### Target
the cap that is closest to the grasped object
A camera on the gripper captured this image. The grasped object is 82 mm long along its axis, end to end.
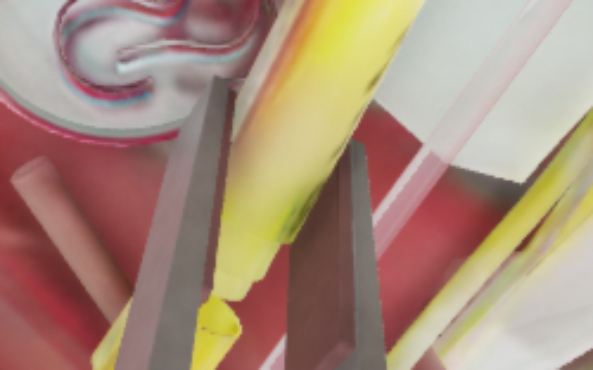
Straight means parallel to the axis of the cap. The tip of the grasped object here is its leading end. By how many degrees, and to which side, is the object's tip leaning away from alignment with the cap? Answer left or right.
7 degrees, right

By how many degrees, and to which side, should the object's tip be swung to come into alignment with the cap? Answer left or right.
7 degrees, left

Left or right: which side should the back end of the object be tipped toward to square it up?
Right
